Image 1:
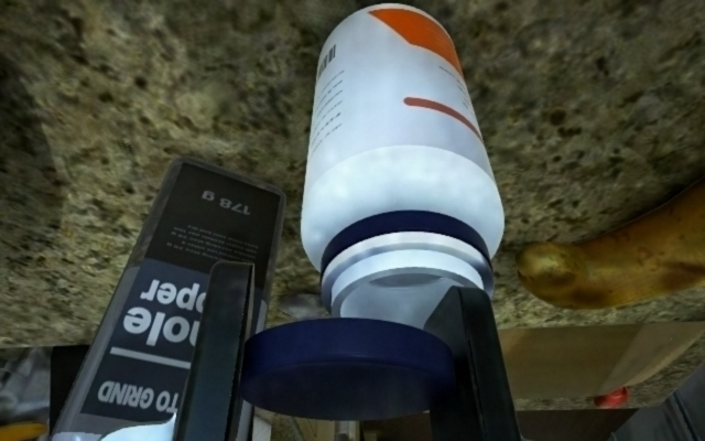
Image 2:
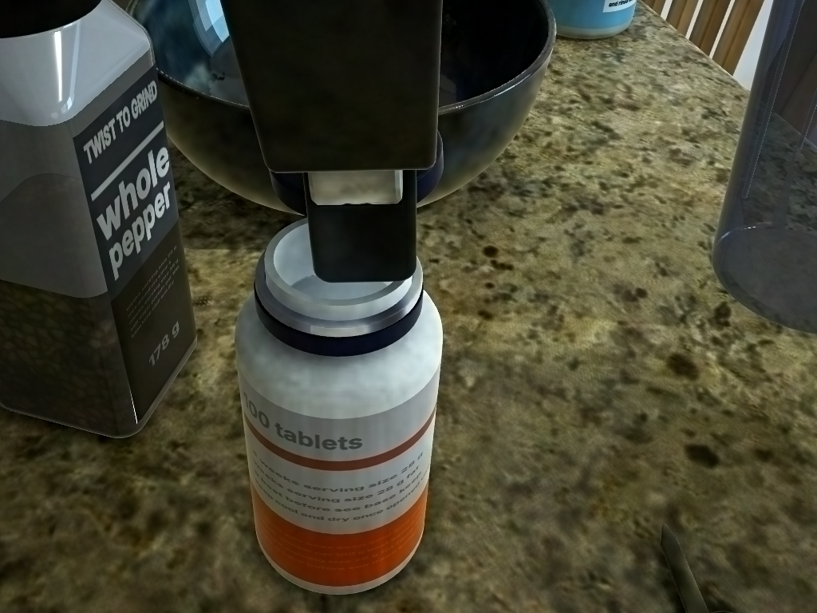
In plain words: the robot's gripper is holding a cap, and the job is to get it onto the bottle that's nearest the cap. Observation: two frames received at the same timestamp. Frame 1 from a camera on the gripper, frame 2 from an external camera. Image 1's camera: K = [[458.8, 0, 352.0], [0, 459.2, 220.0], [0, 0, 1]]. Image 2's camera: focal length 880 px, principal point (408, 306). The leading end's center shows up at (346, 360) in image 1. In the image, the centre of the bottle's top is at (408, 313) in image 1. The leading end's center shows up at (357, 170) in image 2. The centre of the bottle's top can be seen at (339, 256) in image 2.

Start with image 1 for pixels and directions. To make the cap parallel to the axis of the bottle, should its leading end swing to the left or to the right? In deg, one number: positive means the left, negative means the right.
0

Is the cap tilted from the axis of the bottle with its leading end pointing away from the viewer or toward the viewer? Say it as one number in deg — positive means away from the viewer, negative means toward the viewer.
-7

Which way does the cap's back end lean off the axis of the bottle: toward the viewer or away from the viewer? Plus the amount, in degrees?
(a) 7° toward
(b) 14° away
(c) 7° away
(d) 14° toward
c

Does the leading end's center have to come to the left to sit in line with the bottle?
No

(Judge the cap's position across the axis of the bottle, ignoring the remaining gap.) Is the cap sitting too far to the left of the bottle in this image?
Yes

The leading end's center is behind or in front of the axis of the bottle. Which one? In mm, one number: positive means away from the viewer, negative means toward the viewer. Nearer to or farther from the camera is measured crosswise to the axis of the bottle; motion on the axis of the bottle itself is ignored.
-7.0

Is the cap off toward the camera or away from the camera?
toward the camera
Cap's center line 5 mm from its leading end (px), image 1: (345, 388)
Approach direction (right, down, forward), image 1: [0.01, -0.73, 0.68]
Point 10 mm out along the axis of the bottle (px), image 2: (339, 220)
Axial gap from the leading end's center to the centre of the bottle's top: 13.8 mm
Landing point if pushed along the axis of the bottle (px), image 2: (357, 219)
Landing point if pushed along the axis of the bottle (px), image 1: (347, 296)

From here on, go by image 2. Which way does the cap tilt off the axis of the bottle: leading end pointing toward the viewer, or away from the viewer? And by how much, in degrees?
Away, 1°
